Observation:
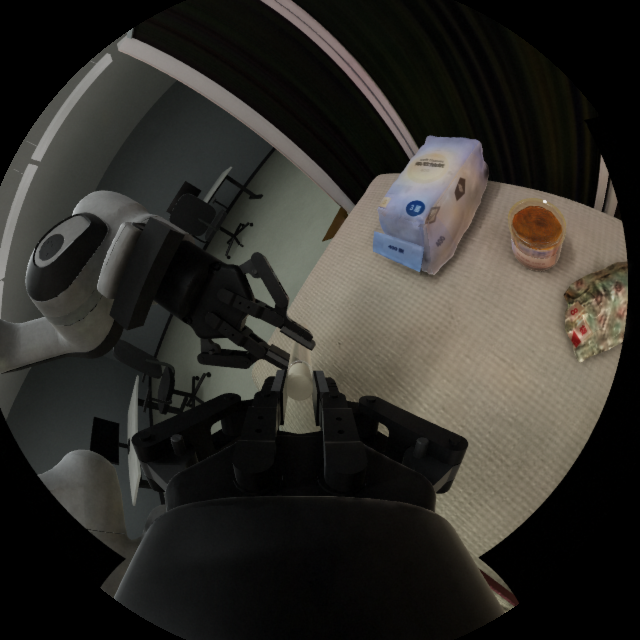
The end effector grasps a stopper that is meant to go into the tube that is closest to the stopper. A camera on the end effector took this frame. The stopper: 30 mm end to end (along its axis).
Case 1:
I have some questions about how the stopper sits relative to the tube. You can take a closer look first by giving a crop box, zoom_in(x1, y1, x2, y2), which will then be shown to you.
zoom_in(260, 300, 360, 400)
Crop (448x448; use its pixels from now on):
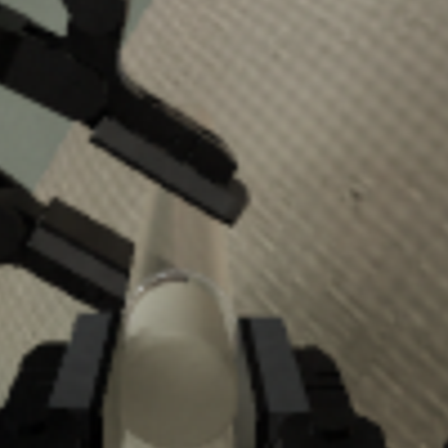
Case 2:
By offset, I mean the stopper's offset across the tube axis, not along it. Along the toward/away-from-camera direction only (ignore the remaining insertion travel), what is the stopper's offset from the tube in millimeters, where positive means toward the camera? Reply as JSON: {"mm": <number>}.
{"mm": 2.0}
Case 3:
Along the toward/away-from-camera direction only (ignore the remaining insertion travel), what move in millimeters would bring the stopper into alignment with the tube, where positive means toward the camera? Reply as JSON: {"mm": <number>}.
{"mm": -2.0}
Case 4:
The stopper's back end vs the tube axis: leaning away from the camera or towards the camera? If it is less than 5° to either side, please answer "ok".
ok
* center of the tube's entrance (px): (178, 323)
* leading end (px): (177, 324)
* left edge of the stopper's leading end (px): (130, 322)
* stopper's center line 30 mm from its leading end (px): (176, 396)
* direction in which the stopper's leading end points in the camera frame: [-0.07, -0.15, 0.99]
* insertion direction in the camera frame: [-0.06, -0.14, 0.99]
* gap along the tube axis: 6.2 mm
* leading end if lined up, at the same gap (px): (178, 335)
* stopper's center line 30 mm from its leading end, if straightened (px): (174, 396)
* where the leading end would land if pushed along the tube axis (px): (178, 312)
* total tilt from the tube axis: 1°
